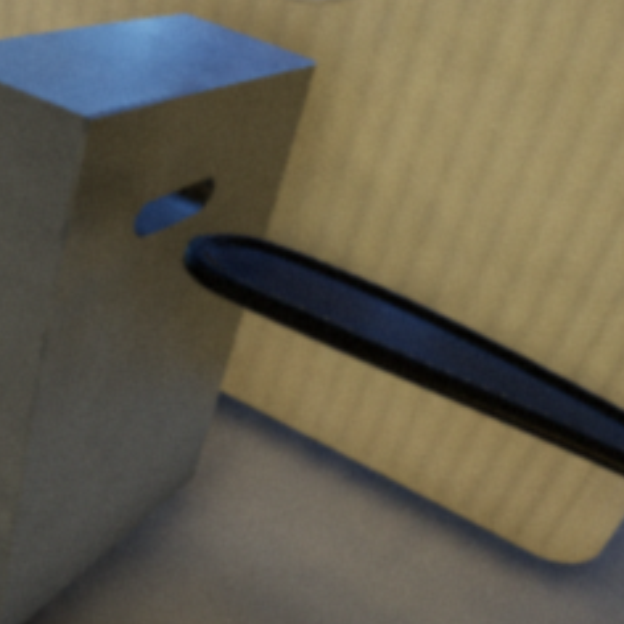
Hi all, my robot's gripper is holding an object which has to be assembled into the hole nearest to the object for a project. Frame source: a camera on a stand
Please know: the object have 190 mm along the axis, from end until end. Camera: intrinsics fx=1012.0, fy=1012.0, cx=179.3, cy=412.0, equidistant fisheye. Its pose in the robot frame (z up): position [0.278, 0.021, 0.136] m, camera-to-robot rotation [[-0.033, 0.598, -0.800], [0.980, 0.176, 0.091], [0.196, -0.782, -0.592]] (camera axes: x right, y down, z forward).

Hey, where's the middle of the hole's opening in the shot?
[176, 207]

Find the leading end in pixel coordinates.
[191, 244]

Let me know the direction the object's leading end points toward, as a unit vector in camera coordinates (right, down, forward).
[-0.86, -0.44, 0.27]

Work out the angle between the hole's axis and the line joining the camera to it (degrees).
65°

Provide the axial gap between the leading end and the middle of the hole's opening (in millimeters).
7.1 mm

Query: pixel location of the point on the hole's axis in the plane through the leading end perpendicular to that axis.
[217, 226]

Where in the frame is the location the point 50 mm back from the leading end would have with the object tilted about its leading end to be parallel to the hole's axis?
[528, 412]

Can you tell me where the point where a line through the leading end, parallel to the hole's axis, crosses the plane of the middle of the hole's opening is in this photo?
[148, 224]

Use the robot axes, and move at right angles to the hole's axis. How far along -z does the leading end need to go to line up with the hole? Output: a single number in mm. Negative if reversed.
-0.6

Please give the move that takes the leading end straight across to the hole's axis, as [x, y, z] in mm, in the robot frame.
[-5.9, 3.5, 0.6]

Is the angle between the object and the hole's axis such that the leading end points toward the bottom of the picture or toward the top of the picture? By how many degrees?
down, 1°

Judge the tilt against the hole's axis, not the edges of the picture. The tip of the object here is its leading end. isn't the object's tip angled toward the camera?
yes

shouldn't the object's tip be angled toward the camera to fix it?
no

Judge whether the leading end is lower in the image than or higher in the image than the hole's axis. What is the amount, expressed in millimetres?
lower, 3.8 mm

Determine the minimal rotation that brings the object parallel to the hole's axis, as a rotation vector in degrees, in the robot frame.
[1, 0, -4]

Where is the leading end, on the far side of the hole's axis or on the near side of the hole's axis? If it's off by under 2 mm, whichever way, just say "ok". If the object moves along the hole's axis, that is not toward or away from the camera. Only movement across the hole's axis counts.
near side

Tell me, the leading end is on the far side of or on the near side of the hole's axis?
near side
